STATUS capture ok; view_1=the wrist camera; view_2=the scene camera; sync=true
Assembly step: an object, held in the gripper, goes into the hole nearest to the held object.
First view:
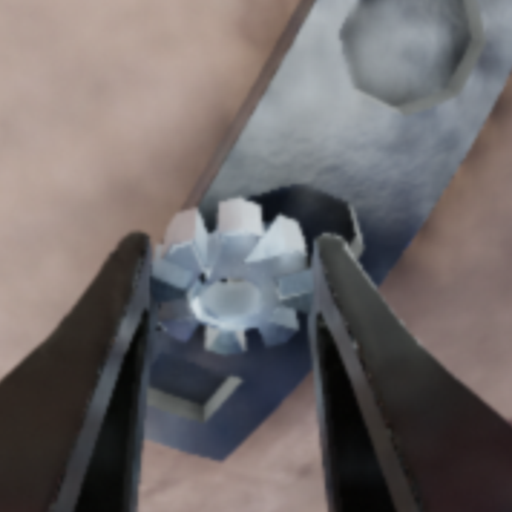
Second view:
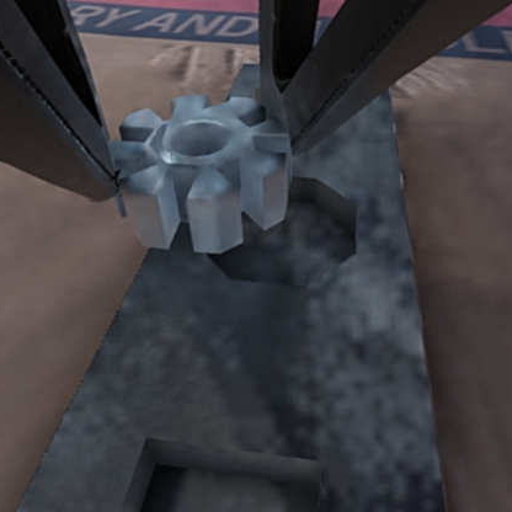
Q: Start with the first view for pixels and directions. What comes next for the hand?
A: Tilt the object's back end 3° towards the camera, pivoting on its leading end. Shift the object 12.6 mm right and 4.3 mm away from the camera. Then slide it straight in.
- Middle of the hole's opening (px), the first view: (290, 249)
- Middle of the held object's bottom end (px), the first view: (231, 263)
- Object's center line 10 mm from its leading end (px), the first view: (232, 293)
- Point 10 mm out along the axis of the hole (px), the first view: (296, 273)
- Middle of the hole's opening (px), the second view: (278, 222)
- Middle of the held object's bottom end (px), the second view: (206, 191)
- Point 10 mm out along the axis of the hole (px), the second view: (277, 181)
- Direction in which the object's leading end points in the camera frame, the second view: [0.00, 0.80, 0.60]
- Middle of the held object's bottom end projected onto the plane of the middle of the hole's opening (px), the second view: (211, 229)
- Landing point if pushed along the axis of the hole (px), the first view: (230, 240)
